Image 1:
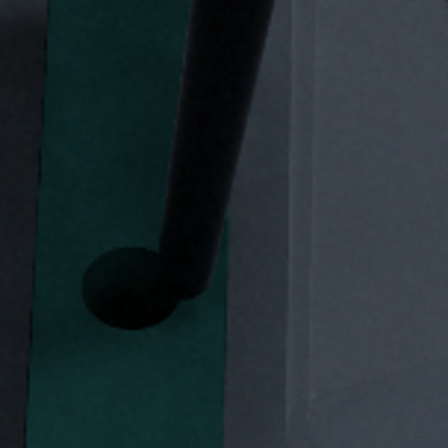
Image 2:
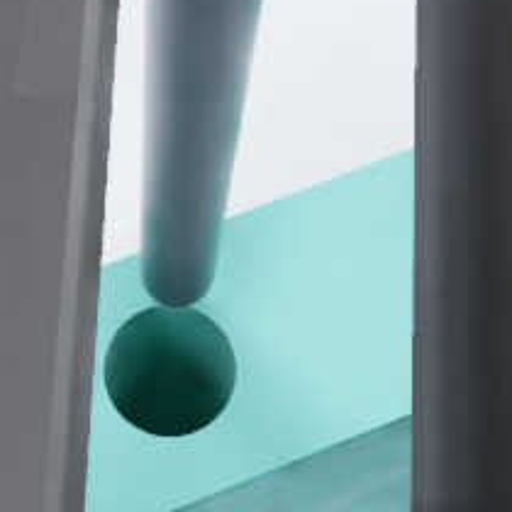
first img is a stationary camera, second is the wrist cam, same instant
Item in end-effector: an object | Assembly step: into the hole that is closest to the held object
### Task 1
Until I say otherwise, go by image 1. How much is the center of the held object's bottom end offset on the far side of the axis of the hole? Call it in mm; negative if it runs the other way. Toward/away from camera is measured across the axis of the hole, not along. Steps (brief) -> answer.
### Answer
Image 1: lower end at [181, 287], hole at [131, 288]
Image 2: lower end at [176, 284], hole at [170, 370]
Let g be the gap along the axis, d the offset away from image 1's camera, and s the offset to the right in image 1
s ≈ 3.9 mm
In image 1 it looks 0.1 mm out along the axis: 0.57 g + 0.82 d - 0.01 s = 0.1
In image 2 it looks 5.0 mm out along the axis: 0.27 g - 0.48 d + 0.83 s = 5.0
Solving: g = 3.1 mm, d = -2.0 mm
Answer: -2.0
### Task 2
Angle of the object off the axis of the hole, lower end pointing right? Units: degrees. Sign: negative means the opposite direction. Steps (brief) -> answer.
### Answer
Lower end at [181, 287]
30 mm back along its center line: [219, 73]
If it were straight, that would be at [186, 61]
The difference has a component of 33.1 px right
At about 13.31 px/mm, that's 33.1 / 13.31 = 2.5 mm
Its tail end leans asin(2.5 / 30) = 5° that way, so its lower end points left
Answer: -5
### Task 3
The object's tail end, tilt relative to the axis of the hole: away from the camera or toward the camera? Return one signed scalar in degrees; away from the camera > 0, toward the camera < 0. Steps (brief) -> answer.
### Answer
Lower end at [181, 287]
30 mm back along its center line: [219, 73]
If it were straight, that would be at [186, 61]
The difference has a component of 10.8 px toward the camera
At about 10.66 px/mm, that's 10.8 / 10.66 = 1.0 mm
Its tail end leans asin(1.0 / 30) = 2° that way, so its lower end points away from the camera
Answer: -2
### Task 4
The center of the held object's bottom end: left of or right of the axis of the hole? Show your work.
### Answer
Lower end at [181, 287], hole at [131, 288]
Gap along the axis ≈ 3.0 mm
Pushed straight in, it lands at [180, 308]
Its miss has a component of 49.3 px right
Scale that way ≈ 12.49 px/mm
Offset = 49.3 / 12.49 = 3.9 mm
Answer: Right
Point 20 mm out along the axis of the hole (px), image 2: [183, 270]
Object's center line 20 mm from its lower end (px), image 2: [189, 144]
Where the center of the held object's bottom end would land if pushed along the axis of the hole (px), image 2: [174, 299]
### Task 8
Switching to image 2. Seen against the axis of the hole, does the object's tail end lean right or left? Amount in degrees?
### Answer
Left, 1 degree
